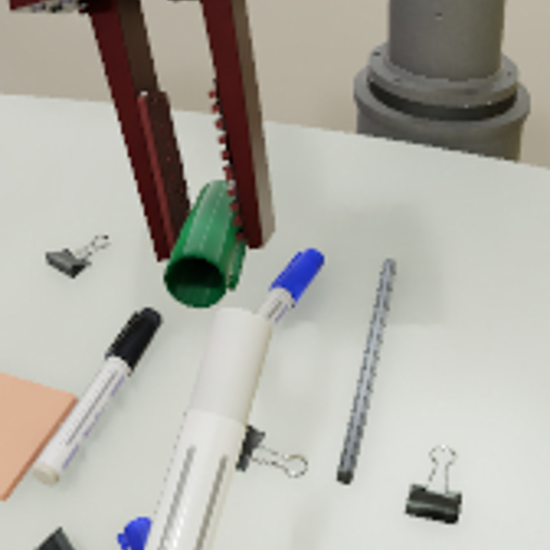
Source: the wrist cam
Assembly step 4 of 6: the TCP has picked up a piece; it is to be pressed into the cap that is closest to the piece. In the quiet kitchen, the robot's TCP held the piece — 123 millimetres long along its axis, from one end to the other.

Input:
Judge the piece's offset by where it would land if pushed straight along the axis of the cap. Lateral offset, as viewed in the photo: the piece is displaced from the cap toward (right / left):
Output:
Right

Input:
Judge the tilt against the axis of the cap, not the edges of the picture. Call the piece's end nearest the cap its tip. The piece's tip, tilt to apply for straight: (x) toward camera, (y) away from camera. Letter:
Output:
y

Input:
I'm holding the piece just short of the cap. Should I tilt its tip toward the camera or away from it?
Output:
Away from the camera.

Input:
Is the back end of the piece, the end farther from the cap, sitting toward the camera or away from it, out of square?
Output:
Away from it

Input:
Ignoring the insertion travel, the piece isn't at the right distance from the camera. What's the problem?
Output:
It's too close to the camera.

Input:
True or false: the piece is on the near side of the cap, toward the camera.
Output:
True
